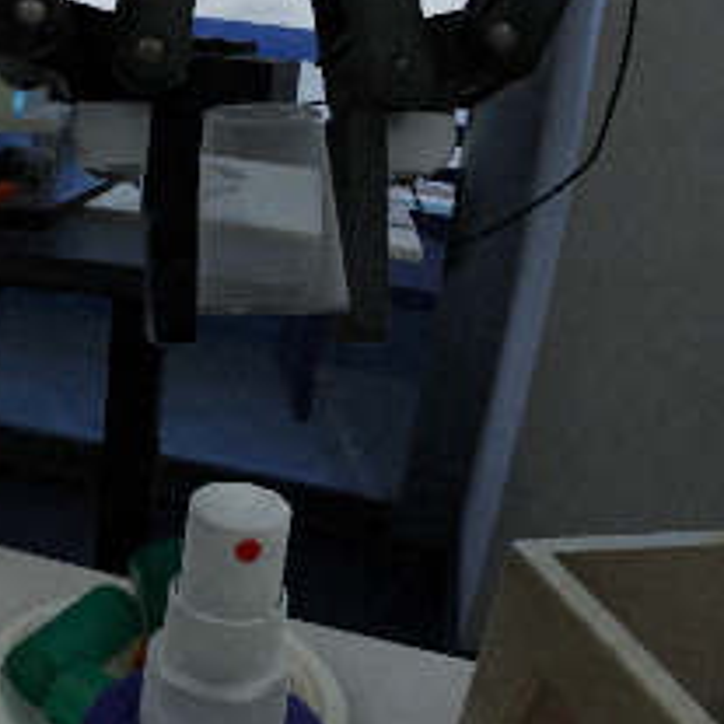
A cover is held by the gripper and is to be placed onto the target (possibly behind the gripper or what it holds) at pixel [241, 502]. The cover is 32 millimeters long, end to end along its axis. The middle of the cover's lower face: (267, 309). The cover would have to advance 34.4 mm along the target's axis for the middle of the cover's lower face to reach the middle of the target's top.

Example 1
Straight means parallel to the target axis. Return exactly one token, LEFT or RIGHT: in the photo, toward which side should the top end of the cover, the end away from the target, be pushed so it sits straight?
RIGHT

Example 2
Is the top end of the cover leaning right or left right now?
Left

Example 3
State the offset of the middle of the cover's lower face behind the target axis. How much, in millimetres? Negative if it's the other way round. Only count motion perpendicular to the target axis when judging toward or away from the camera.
-0.5

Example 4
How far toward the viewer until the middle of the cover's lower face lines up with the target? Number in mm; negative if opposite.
-0.5

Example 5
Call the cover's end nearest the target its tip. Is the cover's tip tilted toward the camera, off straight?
Yes.

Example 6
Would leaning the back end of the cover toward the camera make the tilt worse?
No
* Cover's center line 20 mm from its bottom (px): (264, 183)
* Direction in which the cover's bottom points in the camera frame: [0.03, 0.98, 0.22]
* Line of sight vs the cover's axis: 87 degrees
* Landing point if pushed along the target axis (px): (241, 503)
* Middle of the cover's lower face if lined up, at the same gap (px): (267, 309)
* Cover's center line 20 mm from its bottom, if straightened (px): (283, 185)
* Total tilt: 15 degrees
